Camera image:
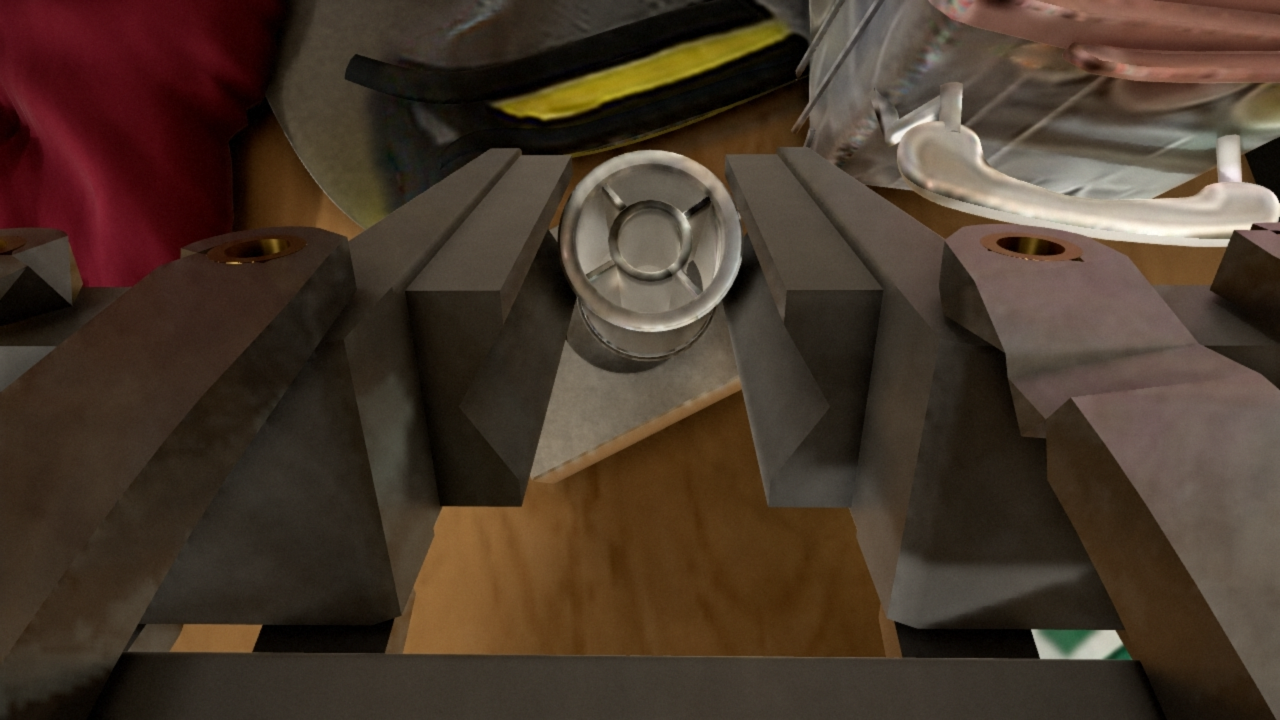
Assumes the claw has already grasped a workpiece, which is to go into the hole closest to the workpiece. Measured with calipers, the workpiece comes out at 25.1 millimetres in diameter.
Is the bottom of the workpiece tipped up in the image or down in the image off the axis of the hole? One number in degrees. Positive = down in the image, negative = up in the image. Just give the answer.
-4
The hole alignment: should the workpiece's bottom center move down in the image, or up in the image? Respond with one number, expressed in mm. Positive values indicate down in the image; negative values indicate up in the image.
0
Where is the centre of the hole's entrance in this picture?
x=626, y=304
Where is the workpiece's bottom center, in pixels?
x=647, y=290
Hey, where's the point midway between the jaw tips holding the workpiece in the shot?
x=648, y=227
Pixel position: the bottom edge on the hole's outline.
x=626, y=373
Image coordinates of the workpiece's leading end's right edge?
x=719, y=290
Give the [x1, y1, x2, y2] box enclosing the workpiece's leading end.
[576, 221, 719, 361]
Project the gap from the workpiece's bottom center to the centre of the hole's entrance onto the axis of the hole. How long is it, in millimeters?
Unclear from nearly end-on: about 7 to 21 mm. A look from the side would settle it.
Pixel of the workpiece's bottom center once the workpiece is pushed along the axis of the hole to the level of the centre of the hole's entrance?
x=647, y=303
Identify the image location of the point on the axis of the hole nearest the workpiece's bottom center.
x=625, y=291
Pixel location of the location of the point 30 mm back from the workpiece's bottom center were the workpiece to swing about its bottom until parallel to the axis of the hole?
x=651, y=229
